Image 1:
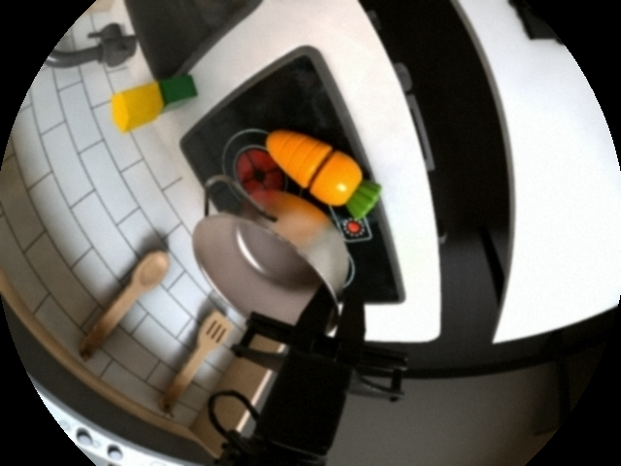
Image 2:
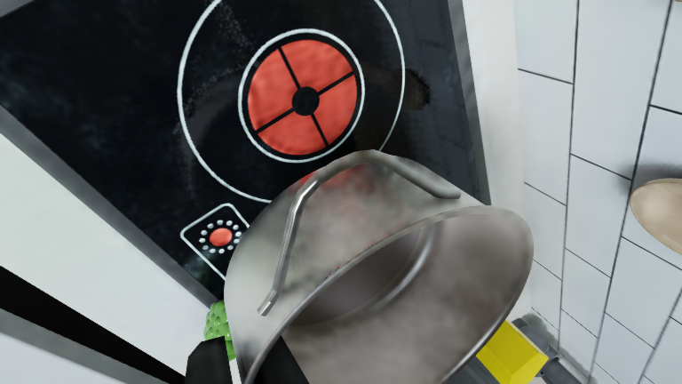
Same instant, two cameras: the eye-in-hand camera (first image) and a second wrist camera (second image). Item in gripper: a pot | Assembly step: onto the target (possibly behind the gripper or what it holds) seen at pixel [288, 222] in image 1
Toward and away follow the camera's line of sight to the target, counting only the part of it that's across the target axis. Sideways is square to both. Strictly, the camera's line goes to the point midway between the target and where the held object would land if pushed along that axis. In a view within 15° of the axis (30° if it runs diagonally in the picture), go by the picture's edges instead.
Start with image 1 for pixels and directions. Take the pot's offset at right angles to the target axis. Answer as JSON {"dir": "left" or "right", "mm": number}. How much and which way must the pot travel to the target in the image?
{"dir": "left", "mm": 13}
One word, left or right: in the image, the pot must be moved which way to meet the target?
left
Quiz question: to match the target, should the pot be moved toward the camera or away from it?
Away from it
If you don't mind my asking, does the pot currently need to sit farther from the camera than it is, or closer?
farther
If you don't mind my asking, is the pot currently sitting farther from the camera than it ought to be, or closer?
closer
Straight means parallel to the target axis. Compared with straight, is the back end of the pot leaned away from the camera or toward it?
Toward the camera
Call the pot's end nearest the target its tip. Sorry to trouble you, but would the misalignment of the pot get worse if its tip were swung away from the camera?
Yes
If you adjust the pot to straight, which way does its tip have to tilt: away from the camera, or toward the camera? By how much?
Toward the camera, 2 degrees
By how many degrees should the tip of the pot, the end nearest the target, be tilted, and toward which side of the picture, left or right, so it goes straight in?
3° to the left
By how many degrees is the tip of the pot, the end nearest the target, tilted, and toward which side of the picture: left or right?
3° to the right
